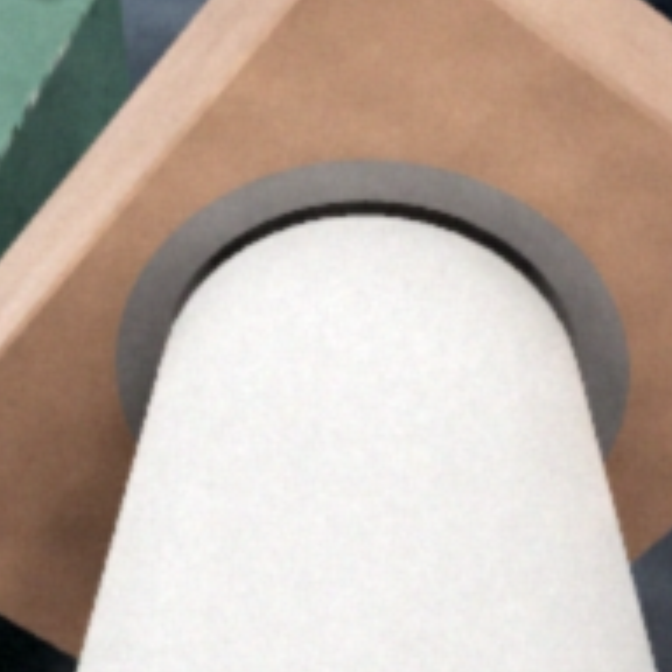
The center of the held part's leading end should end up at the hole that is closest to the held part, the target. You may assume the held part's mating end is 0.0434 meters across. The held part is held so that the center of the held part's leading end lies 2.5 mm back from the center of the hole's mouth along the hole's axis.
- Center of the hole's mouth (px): [369, 382]
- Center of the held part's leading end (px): [367, 402]
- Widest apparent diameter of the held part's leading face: 421 px
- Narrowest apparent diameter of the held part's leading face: 363 px
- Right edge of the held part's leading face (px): [580, 408]
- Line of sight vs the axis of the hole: 39 deg
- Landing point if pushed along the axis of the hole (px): [367, 386]

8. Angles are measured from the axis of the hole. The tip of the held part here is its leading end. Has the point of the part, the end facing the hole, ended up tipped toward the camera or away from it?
Away from it

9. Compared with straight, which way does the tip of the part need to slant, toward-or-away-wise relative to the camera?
Toward the camera

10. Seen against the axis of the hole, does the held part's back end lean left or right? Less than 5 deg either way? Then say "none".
none
